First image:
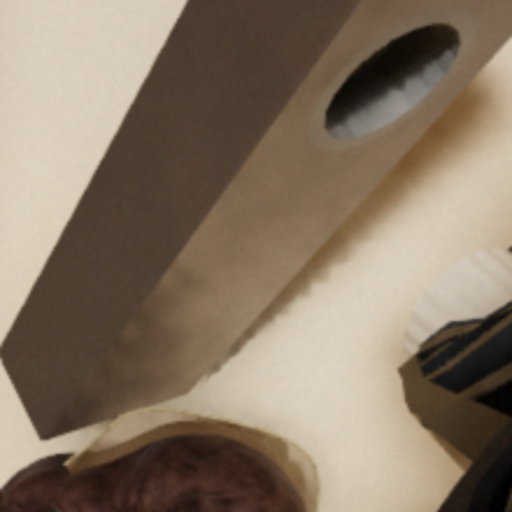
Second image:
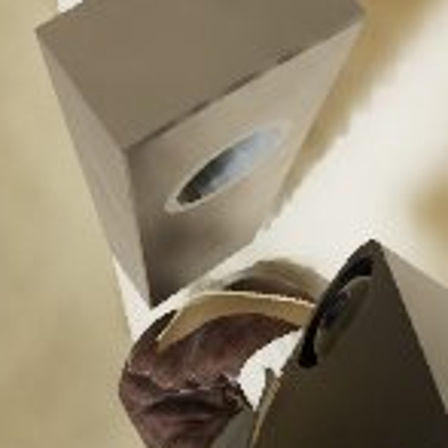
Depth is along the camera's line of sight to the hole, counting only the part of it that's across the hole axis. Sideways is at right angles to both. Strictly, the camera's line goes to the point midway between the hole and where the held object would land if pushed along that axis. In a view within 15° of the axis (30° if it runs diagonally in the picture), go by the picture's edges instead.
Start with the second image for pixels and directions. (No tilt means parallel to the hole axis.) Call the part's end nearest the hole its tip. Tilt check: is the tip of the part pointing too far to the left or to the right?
right
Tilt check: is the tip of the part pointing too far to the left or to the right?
right
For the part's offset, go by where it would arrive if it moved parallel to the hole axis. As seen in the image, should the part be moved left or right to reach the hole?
Right
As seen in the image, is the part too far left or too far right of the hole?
Too far left
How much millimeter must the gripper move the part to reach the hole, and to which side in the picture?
9.4 mm to the right
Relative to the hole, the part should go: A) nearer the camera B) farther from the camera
A
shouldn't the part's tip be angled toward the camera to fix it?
yes
